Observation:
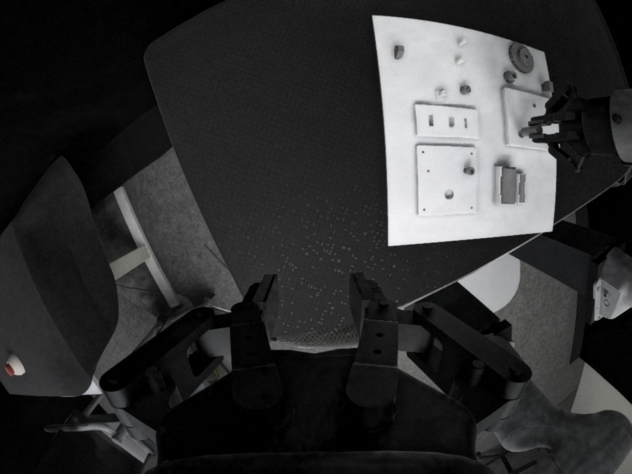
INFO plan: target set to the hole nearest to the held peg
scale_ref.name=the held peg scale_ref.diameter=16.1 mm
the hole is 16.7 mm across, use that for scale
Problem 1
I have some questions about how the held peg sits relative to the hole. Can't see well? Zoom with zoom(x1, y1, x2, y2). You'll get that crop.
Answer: zoom(470, 80, 570, 180)
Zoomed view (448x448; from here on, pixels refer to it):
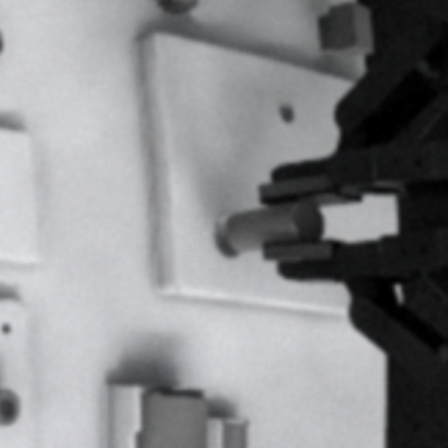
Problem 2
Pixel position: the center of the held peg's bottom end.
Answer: (240, 233)
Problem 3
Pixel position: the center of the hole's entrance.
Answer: (228, 237)
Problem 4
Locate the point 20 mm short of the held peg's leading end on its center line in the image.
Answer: (267, 228)
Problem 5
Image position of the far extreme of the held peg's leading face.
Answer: (256, 231)
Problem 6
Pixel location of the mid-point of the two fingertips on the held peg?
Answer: (288, 224)
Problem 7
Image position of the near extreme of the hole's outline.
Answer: (214, 238)
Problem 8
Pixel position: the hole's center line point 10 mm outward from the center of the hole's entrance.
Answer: (244, 235)
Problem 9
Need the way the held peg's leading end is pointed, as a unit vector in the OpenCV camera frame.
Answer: [0.17, -0.25, 0.95]
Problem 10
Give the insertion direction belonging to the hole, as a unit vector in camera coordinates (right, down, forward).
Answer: [-0.02, -0.25, 0.97]
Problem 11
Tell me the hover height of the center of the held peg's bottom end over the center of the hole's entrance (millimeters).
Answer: 14.0 mm
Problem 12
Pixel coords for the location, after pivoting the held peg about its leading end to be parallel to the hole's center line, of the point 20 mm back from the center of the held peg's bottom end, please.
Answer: (274, 229)
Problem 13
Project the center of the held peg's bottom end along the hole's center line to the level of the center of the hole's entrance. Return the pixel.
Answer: (218, 235)
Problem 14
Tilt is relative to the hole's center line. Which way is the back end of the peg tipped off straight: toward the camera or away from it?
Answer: The back end is tipped toward the camera.
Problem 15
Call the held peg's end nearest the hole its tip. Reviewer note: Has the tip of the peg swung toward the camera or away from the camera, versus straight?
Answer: The tip has swung 10° away from the camera.
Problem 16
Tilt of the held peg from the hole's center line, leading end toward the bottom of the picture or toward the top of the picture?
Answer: Down
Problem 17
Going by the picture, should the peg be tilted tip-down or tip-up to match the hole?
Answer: tip-up
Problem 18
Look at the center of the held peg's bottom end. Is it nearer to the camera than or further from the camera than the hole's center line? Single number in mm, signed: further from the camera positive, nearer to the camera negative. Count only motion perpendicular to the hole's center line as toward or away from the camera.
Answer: -6.0
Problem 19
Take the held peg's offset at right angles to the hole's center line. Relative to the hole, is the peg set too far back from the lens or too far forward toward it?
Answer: Too far forward toward the lens, 6.0 mm.
